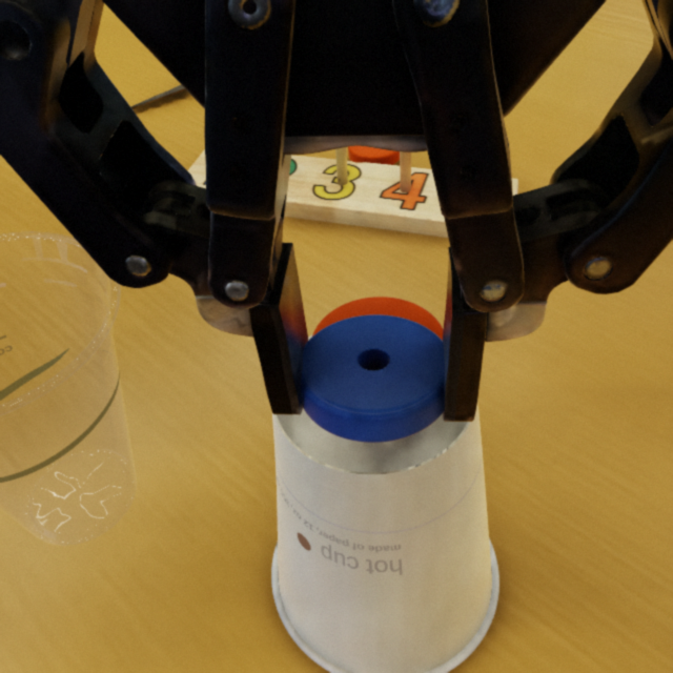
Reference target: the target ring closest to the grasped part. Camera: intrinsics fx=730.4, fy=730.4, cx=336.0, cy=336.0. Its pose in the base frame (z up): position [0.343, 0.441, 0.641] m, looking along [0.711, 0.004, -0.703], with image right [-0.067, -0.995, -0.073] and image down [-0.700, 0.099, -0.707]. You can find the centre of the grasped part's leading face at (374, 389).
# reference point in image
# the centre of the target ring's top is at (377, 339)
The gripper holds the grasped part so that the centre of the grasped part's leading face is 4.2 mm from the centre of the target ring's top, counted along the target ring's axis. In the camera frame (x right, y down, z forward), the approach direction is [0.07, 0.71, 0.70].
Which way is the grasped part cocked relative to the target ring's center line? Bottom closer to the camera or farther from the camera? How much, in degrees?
5.9 degrees closer
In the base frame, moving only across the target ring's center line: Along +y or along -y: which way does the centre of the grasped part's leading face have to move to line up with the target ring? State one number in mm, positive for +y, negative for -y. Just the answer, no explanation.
-2.9
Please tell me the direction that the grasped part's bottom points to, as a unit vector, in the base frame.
[-0.10, 0.02, -0.99]
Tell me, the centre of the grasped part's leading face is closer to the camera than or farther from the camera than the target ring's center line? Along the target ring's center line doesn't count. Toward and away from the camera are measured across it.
Closer
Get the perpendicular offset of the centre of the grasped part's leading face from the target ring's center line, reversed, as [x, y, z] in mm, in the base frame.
[21.3, -2.9, 0.0]
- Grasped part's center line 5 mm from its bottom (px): (374, 374)
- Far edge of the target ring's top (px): (375, 294)
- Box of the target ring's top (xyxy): [309, 294, 445, 391]
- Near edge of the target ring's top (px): (380, 391)
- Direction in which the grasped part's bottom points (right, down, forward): [0.06, 0.78, 0.63]
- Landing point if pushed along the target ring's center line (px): (375, 400)
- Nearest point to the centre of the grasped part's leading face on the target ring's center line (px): (377, 328)
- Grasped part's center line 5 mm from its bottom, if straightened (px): (374, 376)
